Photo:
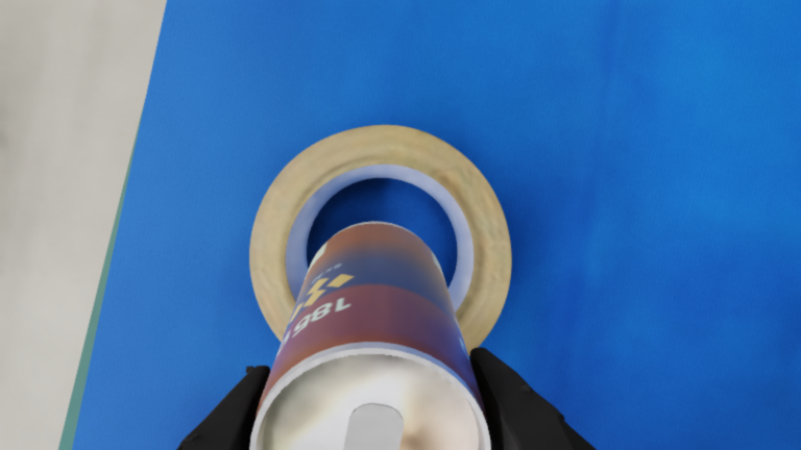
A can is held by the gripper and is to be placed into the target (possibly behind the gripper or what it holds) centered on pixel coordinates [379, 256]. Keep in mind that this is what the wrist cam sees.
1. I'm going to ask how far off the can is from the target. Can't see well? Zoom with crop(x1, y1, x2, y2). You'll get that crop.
crop(210, 40, 620, 450)
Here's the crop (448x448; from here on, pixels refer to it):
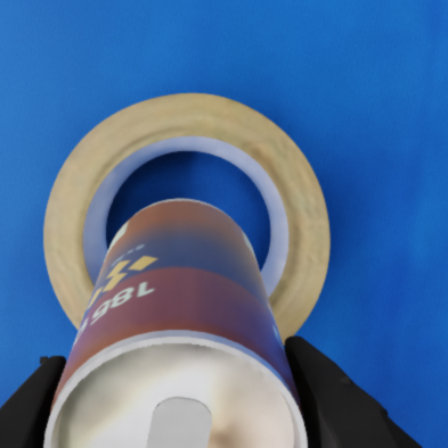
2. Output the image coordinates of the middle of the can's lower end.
[181, 266]
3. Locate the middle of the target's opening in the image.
[185, 236]
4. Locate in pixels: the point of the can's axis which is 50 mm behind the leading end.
[179, 331]
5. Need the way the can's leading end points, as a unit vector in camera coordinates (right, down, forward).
[-0.03, -0.26, 0.97]
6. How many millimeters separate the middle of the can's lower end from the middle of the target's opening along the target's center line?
Can't tell exactly from nearly end-on: roughly 0 to 21 mm. A look from the side would help.
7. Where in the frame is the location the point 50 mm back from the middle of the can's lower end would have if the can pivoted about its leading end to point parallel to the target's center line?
[176, 282]
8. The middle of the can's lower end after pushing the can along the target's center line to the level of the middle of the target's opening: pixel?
[182, 264]
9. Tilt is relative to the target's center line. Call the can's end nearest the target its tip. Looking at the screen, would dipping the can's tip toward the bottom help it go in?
Yes
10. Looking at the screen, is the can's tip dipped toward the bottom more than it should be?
No
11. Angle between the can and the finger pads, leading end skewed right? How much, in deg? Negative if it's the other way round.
0
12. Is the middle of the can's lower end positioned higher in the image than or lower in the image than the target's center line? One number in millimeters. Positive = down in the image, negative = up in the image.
+10
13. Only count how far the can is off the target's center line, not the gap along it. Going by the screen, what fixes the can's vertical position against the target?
Bring it higher
